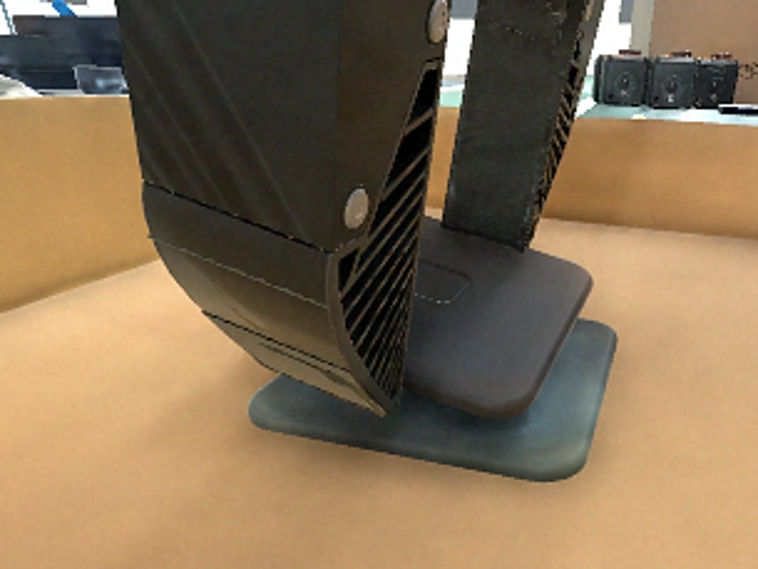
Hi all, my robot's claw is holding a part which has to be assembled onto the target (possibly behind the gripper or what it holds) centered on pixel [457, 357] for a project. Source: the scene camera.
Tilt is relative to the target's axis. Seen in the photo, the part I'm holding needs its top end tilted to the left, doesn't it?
Yes
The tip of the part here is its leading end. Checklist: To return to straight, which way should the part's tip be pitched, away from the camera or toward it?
The tip should be pitched 9° toward the camera.
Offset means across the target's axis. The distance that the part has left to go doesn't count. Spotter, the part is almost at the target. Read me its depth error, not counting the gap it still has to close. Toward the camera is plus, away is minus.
-9.6 mm
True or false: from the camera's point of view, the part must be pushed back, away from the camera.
False
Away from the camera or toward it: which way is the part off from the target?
away
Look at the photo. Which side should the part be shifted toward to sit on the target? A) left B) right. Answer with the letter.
B
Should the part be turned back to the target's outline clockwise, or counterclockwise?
counterclockwise
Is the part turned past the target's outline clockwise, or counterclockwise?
clockwise
